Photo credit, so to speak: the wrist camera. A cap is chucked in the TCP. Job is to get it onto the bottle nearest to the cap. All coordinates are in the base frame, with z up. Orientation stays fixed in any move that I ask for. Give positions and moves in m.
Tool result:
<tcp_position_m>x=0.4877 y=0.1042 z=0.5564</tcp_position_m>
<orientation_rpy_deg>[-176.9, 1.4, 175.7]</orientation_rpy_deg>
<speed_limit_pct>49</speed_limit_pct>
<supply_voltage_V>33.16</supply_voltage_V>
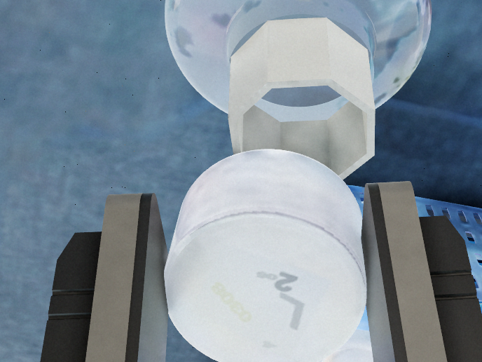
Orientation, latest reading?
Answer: [-176.9, 1.4, 175.7]
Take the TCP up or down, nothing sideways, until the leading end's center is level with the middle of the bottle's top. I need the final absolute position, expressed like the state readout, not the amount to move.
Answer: x=0.4877 y=0.1042 z=0.5463
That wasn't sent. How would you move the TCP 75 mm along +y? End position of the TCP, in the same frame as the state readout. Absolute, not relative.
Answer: x=0.4877 y=0.1792 z=0.5564
